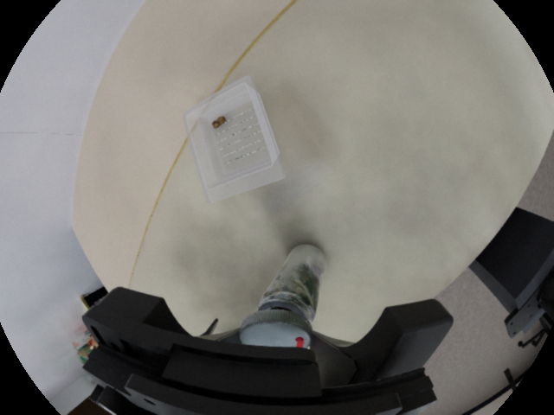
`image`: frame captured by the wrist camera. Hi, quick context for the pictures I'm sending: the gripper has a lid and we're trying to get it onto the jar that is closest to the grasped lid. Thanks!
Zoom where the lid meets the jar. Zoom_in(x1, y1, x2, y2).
zoom_in(220, 250, 340, 370)
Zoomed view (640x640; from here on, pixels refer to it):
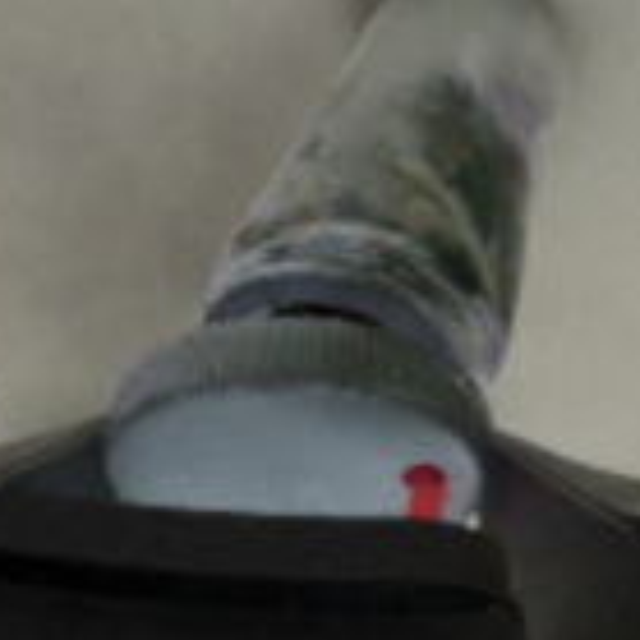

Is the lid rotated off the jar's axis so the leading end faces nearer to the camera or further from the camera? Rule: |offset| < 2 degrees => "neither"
nearer

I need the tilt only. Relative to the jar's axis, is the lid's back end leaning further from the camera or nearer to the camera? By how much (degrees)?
further, 6 degrees

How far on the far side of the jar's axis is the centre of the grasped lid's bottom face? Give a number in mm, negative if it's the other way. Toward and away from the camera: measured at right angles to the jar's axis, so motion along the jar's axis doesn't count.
-5.6

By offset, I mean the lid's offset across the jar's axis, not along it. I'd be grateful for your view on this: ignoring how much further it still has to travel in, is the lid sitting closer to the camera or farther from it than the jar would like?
closer

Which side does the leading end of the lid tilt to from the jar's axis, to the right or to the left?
left

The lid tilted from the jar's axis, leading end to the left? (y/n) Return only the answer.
yes

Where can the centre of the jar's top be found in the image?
(330, 385)

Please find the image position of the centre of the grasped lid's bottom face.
(300, 425)

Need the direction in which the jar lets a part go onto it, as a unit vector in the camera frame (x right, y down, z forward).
[0.31, -0.21, 0.93]

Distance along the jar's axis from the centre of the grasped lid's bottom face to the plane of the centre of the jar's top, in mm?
15.0 mm

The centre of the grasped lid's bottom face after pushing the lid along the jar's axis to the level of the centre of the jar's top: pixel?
(331, 358)

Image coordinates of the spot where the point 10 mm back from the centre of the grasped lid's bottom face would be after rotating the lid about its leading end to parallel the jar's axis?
(277, 474)

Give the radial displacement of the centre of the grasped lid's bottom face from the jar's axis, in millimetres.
5.8 mm
